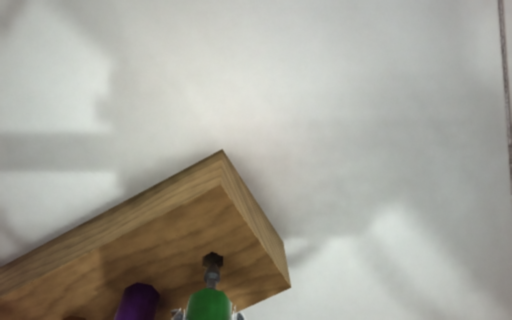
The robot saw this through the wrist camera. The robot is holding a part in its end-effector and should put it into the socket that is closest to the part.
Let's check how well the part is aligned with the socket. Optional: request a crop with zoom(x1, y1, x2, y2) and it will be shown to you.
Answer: zoom(150, 200, 270, 320)
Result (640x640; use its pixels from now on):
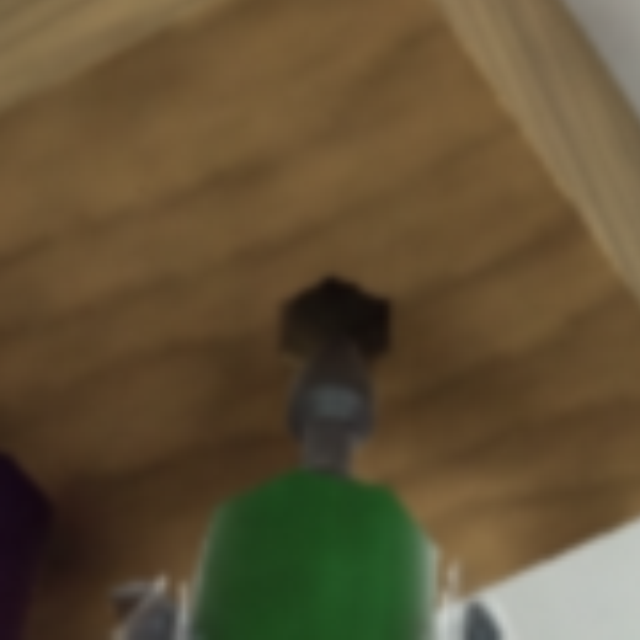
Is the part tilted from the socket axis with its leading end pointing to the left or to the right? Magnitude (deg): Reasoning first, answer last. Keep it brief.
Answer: Leading end at [338, 344]
10 mm back along its center line: [325, 472]
If it were straight, that would be at [330, 473]
The difference has a component of 4.8 px to the left
At about 19.67 px/mm, that's 4.8 / 19.67 = 0.2 mm
Its back end leans asin(0.2 / 10) = 1° that way, so its leading end points to the right
=> 1° right
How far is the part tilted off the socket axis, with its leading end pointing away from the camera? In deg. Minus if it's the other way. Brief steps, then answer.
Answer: If it were straight, the part would be seen about 40° from end-on
It's seen about 39° from end-on
Its back end leans 40 - 39 = 1° nearer to the camera, so its leading end points further from the camera
=> 1
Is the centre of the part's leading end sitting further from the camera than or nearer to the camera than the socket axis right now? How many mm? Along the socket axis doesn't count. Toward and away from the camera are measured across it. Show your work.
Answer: Leading end at [338, 344], socket at [334, 329]
Gap along the axis ≈ 4.1 mm
Pushed straight in, it lands at [341, 297]
Its miss has a component of 31.9 px nearer to the camera
Scale that way ≈ 14.08 px/mm
Offset = 31.9 / 14.08 = 2.3 mm
=> 2.3 mm nearer
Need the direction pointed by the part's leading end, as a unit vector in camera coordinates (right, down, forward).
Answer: [-0.03, -0.43, 0.90]
